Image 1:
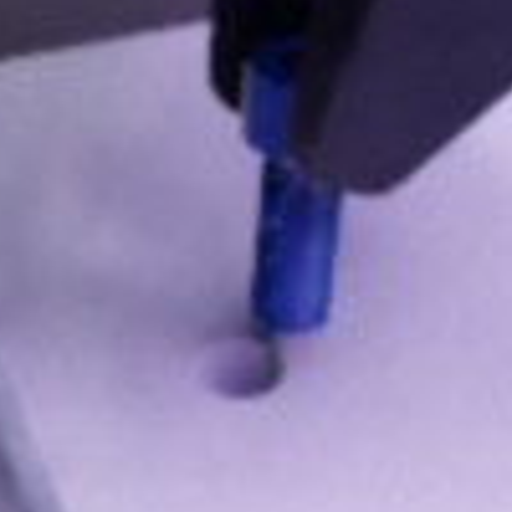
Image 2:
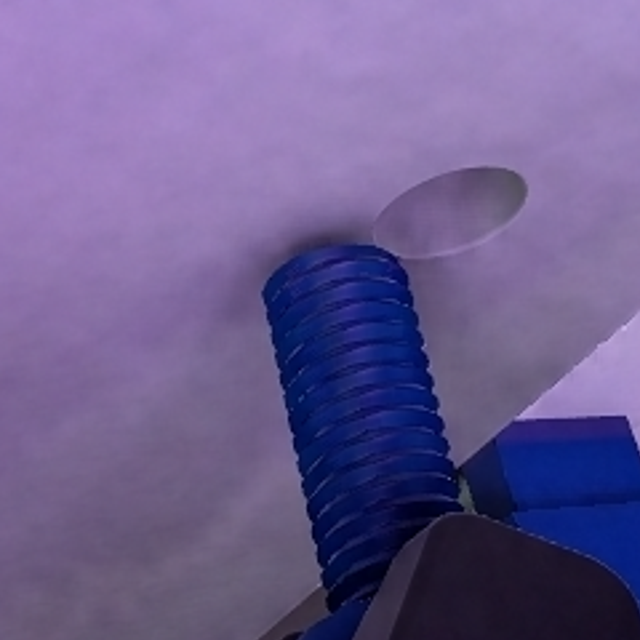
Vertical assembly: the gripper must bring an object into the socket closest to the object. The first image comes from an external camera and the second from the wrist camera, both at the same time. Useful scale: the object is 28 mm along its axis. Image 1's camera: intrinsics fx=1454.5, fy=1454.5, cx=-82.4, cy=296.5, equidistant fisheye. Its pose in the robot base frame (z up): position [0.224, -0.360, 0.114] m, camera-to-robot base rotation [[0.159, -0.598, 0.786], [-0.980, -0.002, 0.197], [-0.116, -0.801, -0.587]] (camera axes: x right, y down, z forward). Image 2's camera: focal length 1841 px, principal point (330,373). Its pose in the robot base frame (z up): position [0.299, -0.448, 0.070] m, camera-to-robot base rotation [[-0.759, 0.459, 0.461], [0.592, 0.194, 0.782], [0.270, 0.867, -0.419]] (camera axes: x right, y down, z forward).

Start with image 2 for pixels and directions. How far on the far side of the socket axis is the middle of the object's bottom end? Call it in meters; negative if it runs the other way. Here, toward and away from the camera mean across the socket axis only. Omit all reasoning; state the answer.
-0.002

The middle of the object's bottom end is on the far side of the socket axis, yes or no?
no

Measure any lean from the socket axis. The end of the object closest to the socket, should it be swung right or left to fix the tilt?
It should be swung left.

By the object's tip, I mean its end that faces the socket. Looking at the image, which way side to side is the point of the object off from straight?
Right
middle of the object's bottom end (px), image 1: (289,313)
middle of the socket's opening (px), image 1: (239,367)
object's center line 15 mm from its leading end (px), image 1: (300,185)
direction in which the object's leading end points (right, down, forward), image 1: [0.07, 0.83, 0.56]
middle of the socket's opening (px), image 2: (450,215)
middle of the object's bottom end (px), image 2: (333,280)
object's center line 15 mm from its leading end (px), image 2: (395,527)
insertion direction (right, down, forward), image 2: [-0.27, -0.87, 0.42]
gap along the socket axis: 0.003 m
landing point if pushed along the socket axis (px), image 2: (321,241)
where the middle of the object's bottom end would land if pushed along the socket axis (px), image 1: (288,333)
